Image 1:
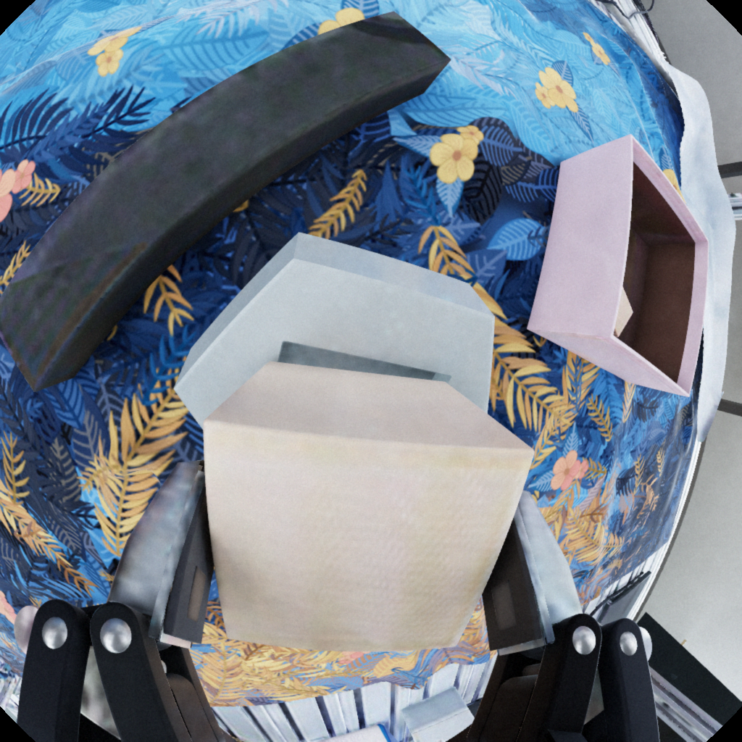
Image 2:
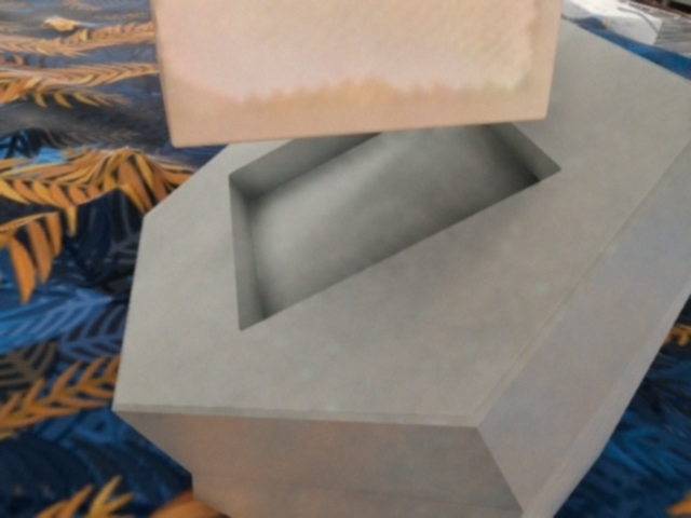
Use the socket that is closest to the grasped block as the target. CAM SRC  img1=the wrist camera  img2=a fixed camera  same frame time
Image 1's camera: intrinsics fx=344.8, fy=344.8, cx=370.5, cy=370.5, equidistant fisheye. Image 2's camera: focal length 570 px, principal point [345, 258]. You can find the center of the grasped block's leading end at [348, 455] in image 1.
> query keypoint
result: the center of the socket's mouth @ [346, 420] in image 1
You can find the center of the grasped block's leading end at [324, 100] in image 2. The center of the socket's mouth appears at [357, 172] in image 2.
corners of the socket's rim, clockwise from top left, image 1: [282, 340], [452, 375], [389, 471], [258, 456]
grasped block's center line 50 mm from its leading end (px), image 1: [356, 550]
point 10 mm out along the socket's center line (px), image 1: [348, 441]
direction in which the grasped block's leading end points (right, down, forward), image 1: [-0.10, -0.19, 0.98]
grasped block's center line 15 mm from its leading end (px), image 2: [322, 17]
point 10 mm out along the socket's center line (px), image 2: [337, 134]
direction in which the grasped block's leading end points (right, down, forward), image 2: [0.00, 0.90, 0.43]
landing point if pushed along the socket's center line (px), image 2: [359, 168]
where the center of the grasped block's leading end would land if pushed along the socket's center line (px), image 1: [344, 419]

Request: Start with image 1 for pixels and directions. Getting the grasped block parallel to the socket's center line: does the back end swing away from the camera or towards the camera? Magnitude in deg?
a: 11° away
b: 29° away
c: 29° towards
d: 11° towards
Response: b

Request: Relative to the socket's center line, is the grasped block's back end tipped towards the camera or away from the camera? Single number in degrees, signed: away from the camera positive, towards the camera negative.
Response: -29

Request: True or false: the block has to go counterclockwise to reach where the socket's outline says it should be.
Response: False.

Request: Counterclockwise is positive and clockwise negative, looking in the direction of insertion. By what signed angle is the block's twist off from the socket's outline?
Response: +9°

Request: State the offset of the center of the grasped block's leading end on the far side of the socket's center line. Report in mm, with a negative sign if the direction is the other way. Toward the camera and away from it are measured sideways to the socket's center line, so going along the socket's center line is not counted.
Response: -1.1

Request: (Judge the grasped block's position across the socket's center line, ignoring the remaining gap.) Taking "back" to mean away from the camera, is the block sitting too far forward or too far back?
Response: too far forward

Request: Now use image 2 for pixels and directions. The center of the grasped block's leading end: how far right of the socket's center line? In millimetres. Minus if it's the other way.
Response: 0.8
